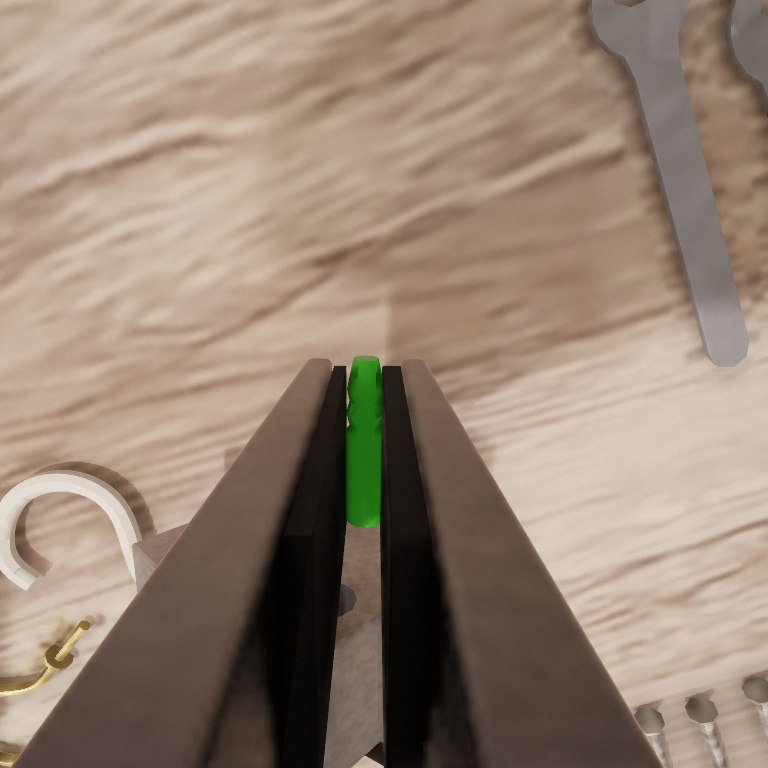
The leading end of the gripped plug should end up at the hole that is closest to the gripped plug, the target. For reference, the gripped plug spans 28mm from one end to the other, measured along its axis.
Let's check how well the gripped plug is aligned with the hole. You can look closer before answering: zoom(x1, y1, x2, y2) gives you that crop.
zoom(170, 300, 500, 630)
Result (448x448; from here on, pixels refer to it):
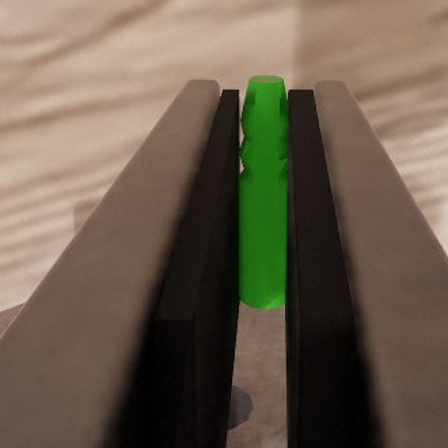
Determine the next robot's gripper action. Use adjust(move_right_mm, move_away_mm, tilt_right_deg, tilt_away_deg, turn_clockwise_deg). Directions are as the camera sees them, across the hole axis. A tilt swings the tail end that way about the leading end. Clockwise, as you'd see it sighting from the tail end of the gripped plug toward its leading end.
adjust(-6.1, -6.1, 0, 1, 0)
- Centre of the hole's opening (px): [215, 406]
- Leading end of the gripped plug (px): [265, 295]
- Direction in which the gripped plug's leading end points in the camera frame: [-0.01, 0.96, 0.28]
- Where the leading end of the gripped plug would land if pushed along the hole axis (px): [264, 375]
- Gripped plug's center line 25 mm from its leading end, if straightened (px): [267, 103]
